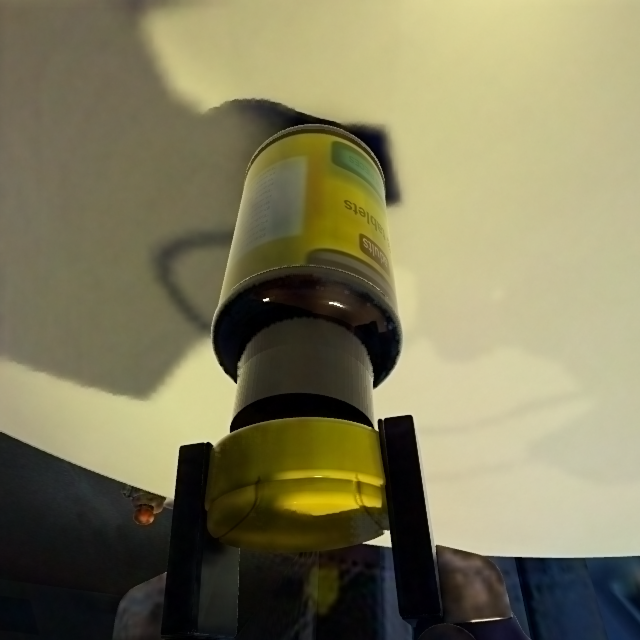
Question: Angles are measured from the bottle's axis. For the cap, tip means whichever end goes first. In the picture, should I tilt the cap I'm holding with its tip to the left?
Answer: No
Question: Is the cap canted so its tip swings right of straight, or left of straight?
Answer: Left
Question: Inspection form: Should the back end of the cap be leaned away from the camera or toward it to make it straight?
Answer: The back end should be leaned 8° toward the camera.
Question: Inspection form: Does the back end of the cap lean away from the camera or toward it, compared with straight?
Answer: The back end leans 8° away from the camera.
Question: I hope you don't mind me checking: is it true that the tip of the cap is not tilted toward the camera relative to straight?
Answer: No
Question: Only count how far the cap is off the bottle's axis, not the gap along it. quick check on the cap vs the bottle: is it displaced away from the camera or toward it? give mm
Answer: away from the camera, 2.1 mm
